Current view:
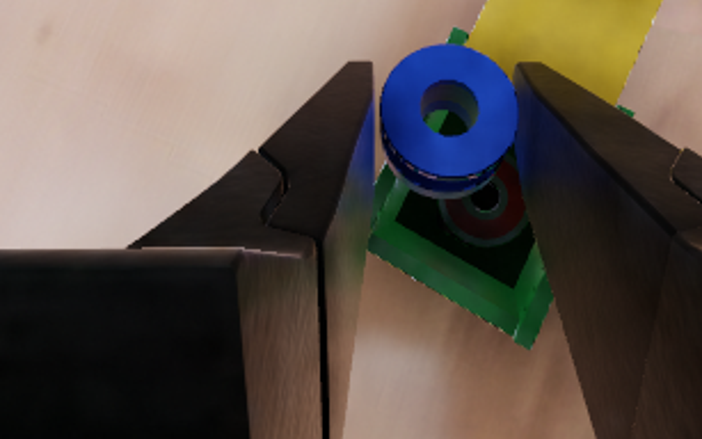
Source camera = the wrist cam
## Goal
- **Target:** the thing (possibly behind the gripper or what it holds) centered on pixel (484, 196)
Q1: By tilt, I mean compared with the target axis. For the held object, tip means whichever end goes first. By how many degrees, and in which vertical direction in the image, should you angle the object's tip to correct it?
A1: 13° up

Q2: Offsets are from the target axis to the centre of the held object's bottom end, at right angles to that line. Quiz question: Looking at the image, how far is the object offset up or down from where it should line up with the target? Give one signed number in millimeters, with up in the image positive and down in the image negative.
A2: +10 mm

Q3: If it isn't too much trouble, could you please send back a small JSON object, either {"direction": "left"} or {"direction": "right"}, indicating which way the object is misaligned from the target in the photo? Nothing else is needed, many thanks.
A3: {"direction": "left"}

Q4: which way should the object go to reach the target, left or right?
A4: right

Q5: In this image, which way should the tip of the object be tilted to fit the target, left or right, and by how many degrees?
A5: Right, 8 degrees

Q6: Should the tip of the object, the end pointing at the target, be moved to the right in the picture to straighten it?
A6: Yes
